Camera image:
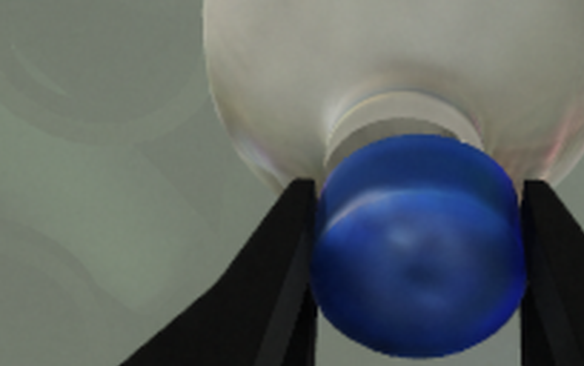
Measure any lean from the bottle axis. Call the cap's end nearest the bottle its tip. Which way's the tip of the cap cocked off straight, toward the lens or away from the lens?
Toward
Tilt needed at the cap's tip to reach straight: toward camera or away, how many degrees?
Away, 9°
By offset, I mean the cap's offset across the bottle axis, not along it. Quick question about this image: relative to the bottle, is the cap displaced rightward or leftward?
It's displaced rightward.
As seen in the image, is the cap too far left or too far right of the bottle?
Too far right
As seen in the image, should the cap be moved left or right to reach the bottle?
Left
